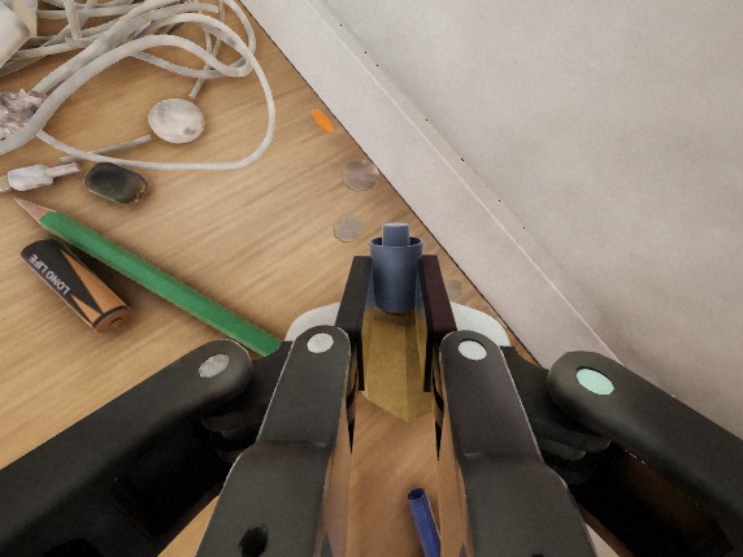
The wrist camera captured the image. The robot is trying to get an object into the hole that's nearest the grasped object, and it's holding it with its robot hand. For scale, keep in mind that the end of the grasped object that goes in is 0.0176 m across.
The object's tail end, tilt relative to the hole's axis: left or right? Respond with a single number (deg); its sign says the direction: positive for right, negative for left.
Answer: 2

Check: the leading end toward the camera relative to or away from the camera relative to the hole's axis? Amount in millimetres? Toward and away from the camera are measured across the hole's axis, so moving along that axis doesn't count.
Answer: toward, 15.3 mm

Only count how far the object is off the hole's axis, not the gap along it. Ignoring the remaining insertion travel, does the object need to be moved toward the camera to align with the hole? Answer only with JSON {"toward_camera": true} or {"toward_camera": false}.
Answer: {"toward_camera": false}
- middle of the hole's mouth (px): (406, 302)
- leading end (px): (396, 303)
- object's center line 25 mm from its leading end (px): (395, 234)
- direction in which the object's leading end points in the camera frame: [0.03, 0.97, 0.24]
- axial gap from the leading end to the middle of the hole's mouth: 7.2 mm
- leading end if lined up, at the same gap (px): (405, 286)
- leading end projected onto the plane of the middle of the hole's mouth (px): (396, 321)
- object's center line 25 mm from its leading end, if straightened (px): (393, 234)
